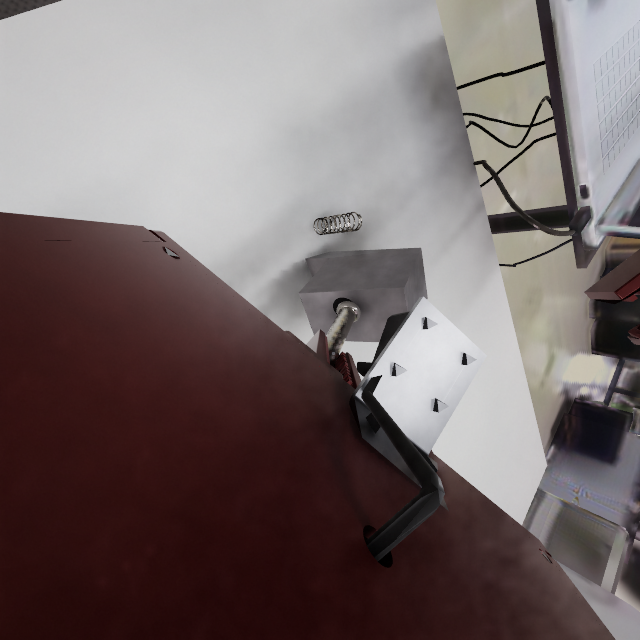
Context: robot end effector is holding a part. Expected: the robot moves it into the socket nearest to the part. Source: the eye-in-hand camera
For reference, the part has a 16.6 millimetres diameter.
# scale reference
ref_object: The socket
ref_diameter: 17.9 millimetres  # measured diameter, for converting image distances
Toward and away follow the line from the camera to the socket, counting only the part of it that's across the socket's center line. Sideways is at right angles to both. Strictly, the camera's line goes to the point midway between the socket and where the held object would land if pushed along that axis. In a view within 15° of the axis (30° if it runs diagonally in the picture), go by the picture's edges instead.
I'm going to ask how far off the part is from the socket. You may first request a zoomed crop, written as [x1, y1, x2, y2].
[290, 280, 400, 390]
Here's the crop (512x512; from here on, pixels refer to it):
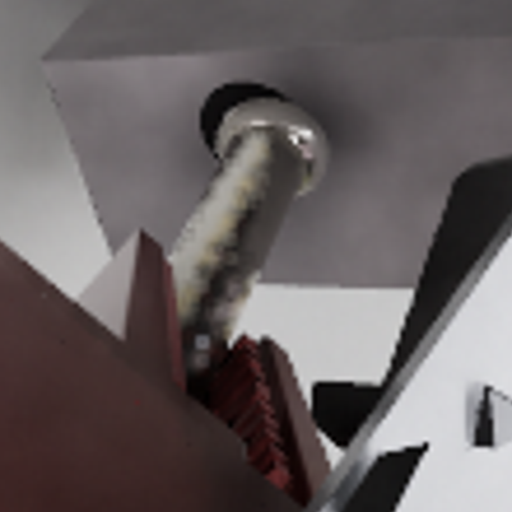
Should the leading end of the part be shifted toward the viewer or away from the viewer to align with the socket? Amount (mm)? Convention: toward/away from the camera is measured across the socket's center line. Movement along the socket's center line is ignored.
away, 3.0 mm
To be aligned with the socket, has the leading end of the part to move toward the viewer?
no
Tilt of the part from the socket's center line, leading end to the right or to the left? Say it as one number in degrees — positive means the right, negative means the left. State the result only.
-4
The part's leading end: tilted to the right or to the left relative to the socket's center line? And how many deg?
left, 4 deg
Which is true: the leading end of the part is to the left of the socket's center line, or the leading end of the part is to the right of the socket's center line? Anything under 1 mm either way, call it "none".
right
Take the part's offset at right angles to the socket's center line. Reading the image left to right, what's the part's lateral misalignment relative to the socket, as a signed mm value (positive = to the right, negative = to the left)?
+3.3 mm
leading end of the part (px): x=275, y=142
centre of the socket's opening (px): x=255, y=132
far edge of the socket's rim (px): x=231, y=170
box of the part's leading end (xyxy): [222, 95, 330, 187]
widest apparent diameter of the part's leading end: 113 px
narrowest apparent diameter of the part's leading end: 87 px
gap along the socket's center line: 3.0 mm
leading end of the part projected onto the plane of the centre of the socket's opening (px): x=282, y=131
